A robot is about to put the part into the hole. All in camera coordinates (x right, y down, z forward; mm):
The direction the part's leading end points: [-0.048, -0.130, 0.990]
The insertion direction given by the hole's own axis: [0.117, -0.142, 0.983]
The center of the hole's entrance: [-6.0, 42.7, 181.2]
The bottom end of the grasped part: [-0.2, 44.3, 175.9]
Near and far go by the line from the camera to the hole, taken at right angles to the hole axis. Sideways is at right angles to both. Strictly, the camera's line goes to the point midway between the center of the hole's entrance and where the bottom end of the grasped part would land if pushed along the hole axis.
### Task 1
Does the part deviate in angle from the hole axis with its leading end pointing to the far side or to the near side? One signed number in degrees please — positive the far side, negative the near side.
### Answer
3.8
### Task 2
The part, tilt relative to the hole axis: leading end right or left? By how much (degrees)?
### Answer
left, 8.8°
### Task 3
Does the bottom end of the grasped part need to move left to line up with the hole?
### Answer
yes
